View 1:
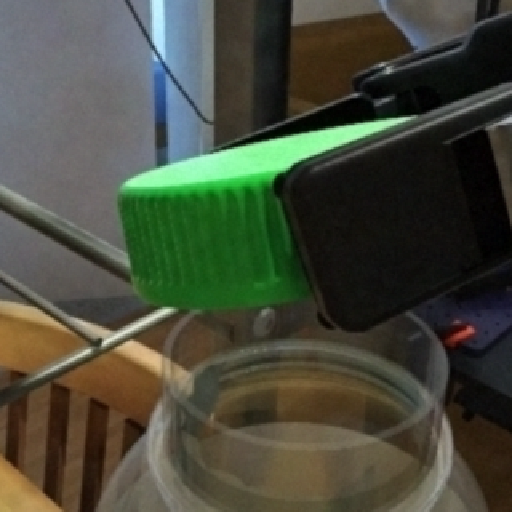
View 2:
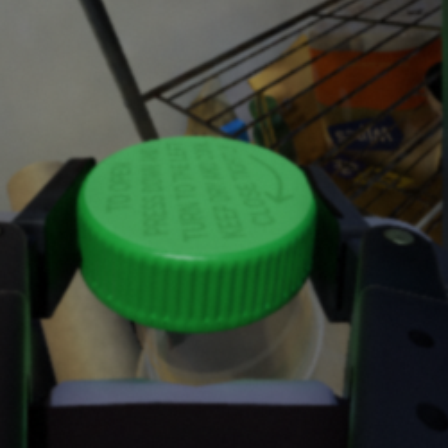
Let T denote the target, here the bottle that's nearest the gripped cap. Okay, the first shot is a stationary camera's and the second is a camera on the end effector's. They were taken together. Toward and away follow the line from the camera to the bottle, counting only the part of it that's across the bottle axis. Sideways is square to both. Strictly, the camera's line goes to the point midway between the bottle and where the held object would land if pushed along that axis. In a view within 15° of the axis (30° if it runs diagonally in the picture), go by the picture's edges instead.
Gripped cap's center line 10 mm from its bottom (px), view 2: (200, 204)
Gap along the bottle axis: 20.4 mm
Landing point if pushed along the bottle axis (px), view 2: (218, 286)
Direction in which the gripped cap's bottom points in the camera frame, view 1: [0.19, 0.97, 0.16]
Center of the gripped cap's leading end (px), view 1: (315, 246)
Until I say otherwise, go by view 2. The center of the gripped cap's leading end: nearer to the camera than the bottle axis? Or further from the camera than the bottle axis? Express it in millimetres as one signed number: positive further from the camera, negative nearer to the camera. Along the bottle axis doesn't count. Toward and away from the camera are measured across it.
-0.6
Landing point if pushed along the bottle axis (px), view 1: (309, 349)
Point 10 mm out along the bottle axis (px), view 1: (309, 301)
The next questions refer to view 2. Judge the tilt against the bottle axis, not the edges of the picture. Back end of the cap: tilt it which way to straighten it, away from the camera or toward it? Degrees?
Toward the camera, 3°
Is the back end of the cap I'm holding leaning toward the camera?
No.
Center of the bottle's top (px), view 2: (217, 284)
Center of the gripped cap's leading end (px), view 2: (198, 236)
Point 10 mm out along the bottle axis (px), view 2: (208, 261)
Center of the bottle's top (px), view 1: (307, 350)
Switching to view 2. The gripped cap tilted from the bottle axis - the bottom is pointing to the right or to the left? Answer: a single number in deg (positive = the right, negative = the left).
-20
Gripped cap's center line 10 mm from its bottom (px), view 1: (303, 188)
